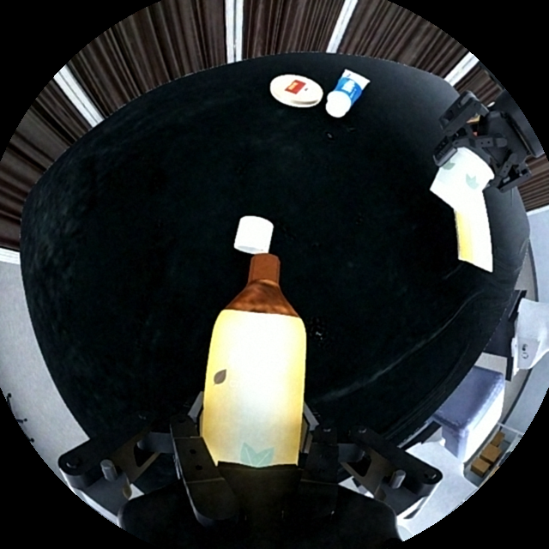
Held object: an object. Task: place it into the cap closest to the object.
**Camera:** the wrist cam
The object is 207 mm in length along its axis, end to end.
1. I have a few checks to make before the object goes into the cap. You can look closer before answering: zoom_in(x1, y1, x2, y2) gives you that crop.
zoom_in(210, 210, 340, 340)
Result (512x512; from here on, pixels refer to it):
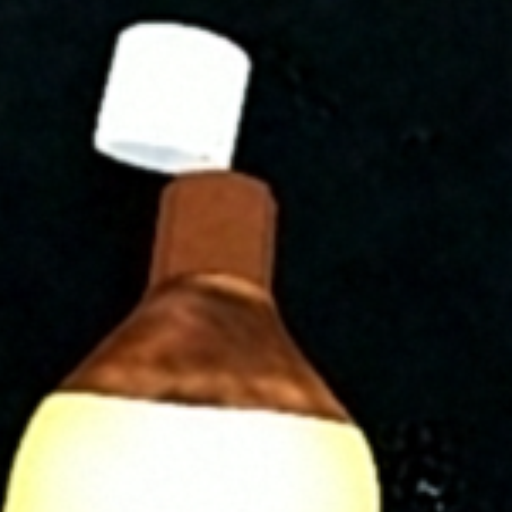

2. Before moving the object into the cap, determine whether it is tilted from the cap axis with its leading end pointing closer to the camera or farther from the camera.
Farther

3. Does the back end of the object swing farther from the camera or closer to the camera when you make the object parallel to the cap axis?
Farther

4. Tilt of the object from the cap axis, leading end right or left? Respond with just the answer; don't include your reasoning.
Left

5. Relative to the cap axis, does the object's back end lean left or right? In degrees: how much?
Right, 4°

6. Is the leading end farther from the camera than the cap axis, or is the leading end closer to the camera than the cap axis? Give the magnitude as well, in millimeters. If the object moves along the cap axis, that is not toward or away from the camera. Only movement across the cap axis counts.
Unclear from this view: somewhere between 14.0 mm closer and 1.0 mm farther. I'd look again from closer, or from another side.
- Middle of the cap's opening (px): (160, 158)
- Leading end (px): (219, 197)
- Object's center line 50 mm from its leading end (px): (195, 440)
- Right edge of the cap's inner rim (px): (217, 170)
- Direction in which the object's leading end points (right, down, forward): [0.07, -0.90, 0.43]
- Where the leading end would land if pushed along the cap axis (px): (226, 164)
